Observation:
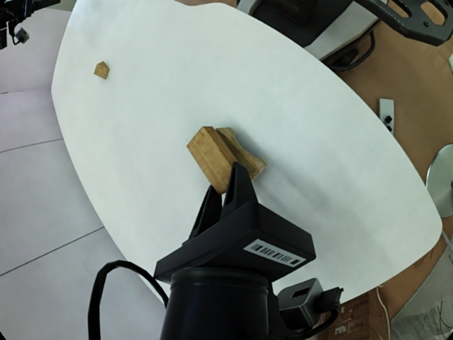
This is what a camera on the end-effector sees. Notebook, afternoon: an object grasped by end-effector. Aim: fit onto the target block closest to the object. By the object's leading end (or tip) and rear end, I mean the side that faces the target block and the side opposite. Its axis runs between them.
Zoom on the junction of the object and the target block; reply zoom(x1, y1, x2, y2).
zoom(180, 110, 290, 220)
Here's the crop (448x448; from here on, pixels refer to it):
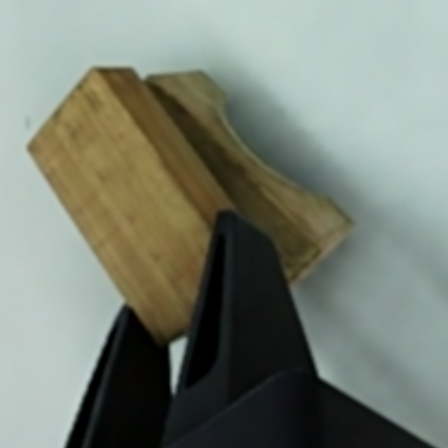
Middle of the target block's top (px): (196, 199)
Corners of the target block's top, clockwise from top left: (146, 70), (324, 249), (245, 329), (84, 157)
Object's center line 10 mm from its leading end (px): (138, 204)
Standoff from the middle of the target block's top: 6 mm
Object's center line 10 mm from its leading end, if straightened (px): (141, 207)
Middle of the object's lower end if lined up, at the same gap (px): (184, 204)
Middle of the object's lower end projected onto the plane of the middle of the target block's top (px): (175, 195)
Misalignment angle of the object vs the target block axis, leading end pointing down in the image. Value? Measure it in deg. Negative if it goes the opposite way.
4.1
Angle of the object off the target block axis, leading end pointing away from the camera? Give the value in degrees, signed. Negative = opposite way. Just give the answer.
-2.6
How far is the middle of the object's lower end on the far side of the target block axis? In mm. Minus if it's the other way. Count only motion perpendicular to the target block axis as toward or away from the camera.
5
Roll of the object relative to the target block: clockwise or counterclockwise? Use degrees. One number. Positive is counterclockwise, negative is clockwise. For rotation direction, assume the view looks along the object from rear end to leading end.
-7.0
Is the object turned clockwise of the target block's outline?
Yes.
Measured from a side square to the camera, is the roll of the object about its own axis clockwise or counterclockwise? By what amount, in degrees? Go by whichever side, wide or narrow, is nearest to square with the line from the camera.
27.0° counterclockwise
